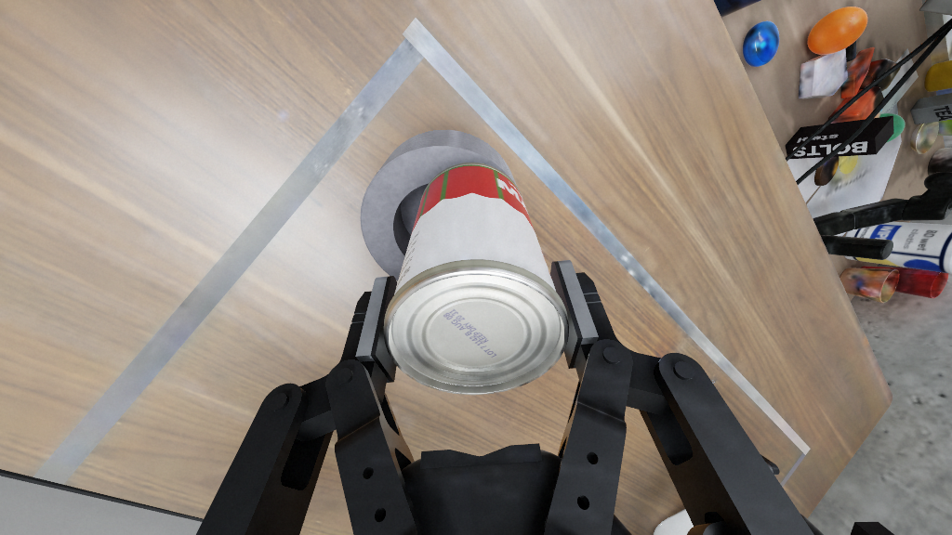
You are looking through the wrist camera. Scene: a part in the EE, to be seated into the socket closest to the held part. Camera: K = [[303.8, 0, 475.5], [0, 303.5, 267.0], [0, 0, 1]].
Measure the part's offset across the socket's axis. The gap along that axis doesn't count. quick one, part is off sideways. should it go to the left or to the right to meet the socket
to the left
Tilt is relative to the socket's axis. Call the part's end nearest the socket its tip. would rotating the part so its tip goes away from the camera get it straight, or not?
yes
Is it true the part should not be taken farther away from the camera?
No
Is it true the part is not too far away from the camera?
Yes
